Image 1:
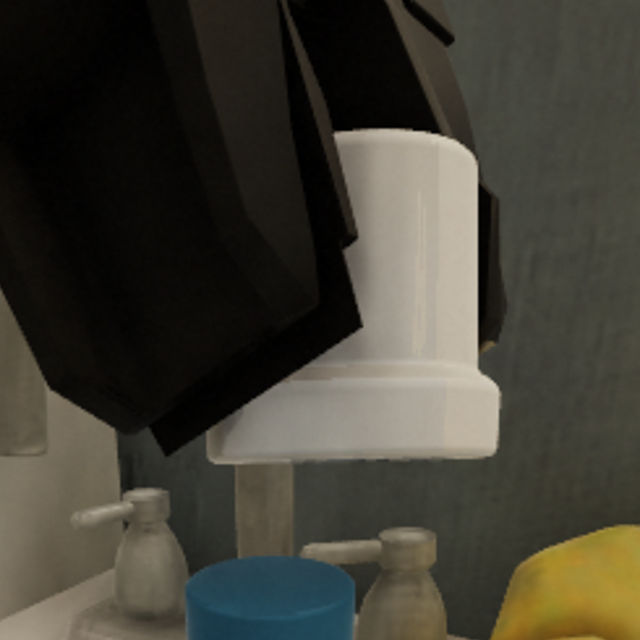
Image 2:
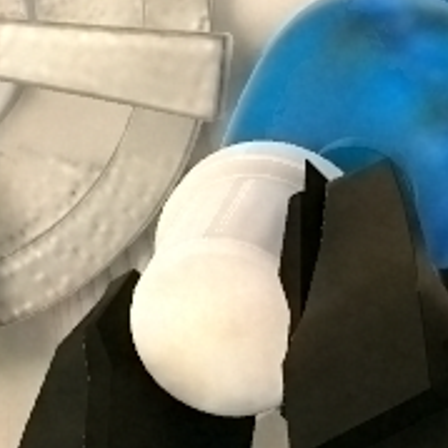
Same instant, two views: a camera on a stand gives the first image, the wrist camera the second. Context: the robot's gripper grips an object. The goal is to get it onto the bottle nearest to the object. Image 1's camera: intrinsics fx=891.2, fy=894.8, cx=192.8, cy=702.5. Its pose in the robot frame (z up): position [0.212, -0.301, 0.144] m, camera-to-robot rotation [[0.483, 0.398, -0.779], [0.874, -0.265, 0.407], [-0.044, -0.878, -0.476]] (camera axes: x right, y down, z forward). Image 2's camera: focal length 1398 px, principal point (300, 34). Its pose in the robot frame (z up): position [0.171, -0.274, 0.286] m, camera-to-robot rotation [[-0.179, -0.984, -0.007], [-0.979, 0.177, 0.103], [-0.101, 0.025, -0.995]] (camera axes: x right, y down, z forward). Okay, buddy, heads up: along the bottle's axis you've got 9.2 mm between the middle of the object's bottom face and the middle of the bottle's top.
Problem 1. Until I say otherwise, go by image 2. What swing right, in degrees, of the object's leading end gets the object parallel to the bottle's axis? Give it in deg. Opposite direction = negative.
-6
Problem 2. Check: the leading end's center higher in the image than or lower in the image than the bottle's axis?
Lower
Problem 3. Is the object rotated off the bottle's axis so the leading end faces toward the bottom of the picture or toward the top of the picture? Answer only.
Up
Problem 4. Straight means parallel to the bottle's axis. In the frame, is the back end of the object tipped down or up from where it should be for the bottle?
down
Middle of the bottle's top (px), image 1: (269, 581)
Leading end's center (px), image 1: (348, 460)
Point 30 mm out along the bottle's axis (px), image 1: (267, 200)
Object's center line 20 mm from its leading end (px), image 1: (353, 216)
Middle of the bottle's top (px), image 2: (353, 208)
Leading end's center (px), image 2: (272, 241)
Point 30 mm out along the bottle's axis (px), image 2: (334, 252)
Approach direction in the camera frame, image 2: [0.10, -0.03, 0.99]
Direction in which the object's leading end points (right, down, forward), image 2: [0.20, -0.25, 0.95]
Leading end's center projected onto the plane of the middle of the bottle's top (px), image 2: (281, 229)
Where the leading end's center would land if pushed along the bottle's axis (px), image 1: (344, 558)
